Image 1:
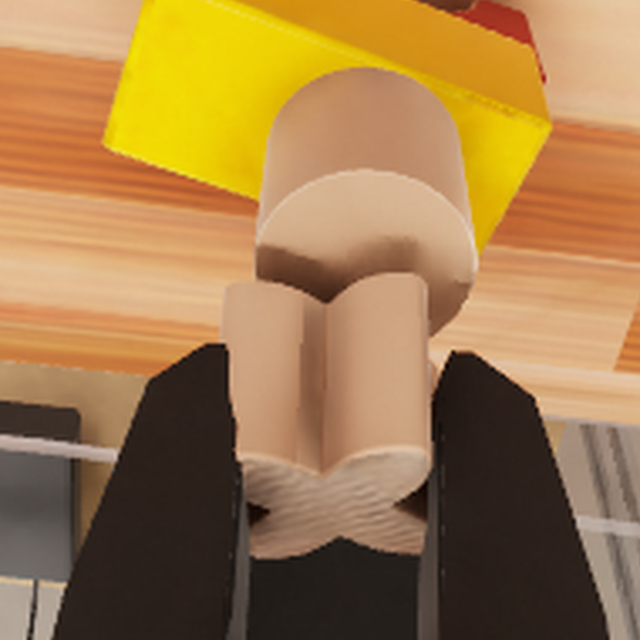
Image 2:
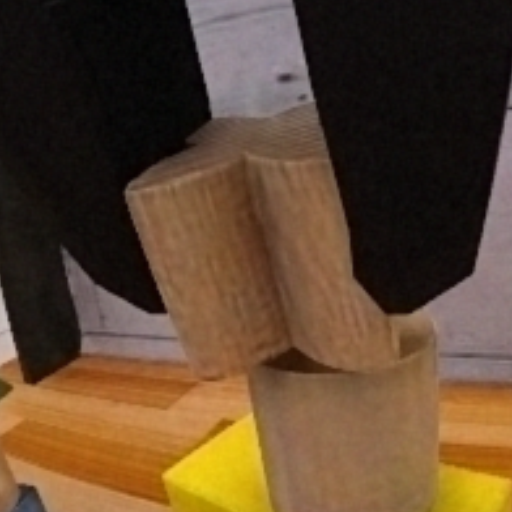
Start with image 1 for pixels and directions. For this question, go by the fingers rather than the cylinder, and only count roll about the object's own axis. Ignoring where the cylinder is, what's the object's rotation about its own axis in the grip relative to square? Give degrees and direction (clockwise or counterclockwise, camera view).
9.9° counterclockwise
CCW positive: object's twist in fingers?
+9.9°
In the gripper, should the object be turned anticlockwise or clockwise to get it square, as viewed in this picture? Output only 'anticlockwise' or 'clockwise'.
clockwise
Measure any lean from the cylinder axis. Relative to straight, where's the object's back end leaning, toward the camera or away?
It's leaning away from the camera.
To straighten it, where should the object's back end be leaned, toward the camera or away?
It should be leaned toward the camera.
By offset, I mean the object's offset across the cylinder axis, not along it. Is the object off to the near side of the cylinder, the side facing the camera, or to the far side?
far
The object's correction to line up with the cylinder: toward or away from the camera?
Toward
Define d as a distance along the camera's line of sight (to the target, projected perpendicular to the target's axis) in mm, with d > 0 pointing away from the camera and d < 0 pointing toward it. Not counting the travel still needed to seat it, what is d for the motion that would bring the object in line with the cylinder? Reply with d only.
-7.0
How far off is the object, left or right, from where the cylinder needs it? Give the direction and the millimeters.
3.5 mm left
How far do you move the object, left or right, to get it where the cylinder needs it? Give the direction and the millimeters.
3.5 mm right
